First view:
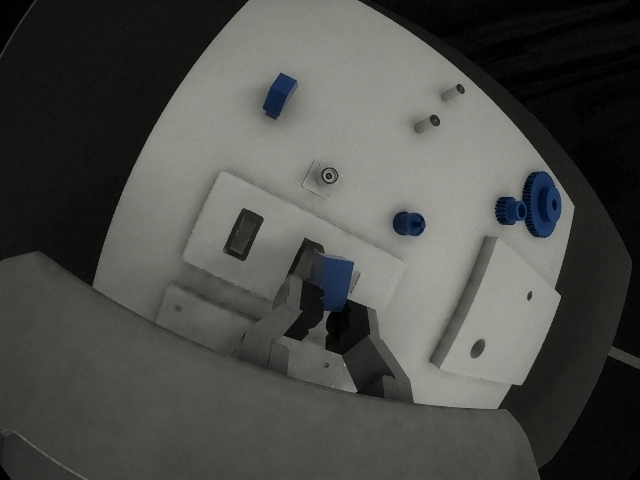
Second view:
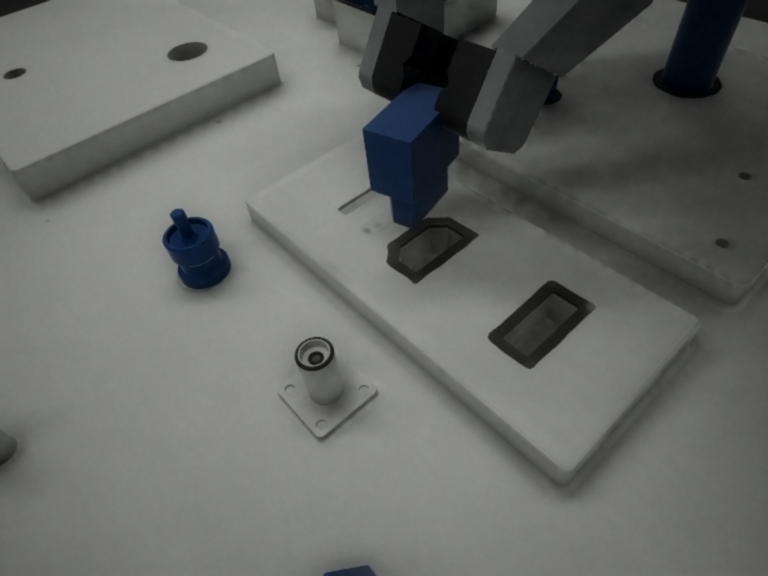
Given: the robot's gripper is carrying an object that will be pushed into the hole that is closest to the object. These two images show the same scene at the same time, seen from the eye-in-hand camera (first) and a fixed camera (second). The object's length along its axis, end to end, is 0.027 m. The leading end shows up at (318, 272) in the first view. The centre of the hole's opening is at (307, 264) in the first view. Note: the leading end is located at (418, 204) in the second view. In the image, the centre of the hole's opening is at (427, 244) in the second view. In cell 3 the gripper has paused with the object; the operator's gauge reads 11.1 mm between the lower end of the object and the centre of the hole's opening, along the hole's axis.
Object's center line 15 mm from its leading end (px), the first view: (327, 279)
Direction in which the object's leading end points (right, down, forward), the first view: [-0.25, -0.08, 0.97]
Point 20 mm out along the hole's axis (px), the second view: (425, 185)
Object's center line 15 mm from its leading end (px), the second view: (414, 155)
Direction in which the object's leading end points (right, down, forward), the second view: [0.10, 0.64, 0.76]
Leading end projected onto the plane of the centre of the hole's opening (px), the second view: (419, 235)
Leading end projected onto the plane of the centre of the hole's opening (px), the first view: (313, 268)

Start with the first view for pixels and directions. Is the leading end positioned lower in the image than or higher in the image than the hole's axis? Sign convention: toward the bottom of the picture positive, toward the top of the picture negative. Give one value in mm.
3

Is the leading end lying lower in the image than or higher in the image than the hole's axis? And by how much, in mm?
3 mm lower

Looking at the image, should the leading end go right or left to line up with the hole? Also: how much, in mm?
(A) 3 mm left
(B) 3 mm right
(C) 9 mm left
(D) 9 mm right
A

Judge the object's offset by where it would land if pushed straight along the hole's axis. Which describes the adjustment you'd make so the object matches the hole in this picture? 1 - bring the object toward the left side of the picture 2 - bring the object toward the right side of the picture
1

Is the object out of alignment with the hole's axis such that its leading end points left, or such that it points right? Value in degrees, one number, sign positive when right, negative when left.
-1

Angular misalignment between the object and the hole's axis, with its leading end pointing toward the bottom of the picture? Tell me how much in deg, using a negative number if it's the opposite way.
0
